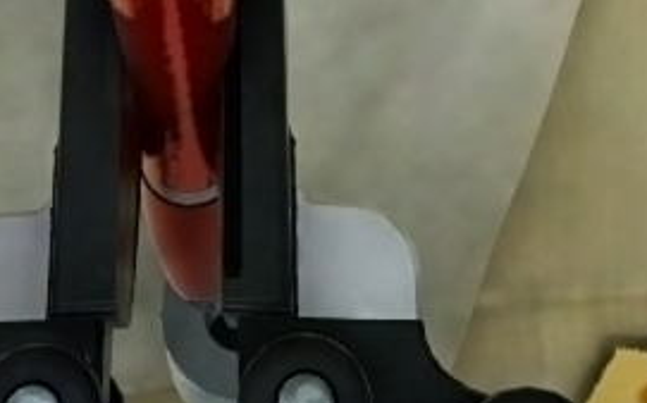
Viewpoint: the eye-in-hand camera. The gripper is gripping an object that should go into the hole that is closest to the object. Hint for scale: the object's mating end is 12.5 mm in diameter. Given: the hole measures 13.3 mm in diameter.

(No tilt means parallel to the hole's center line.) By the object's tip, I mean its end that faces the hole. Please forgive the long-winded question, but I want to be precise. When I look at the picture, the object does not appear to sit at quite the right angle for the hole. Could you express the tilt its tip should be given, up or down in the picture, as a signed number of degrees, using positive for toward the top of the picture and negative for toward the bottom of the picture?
+6°

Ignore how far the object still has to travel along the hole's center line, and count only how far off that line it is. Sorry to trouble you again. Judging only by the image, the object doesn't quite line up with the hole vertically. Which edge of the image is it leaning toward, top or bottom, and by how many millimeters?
Bottom, 1 mm

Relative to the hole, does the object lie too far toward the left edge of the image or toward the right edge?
It lies too far toward the left edge.

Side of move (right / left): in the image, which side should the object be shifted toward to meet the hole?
Right
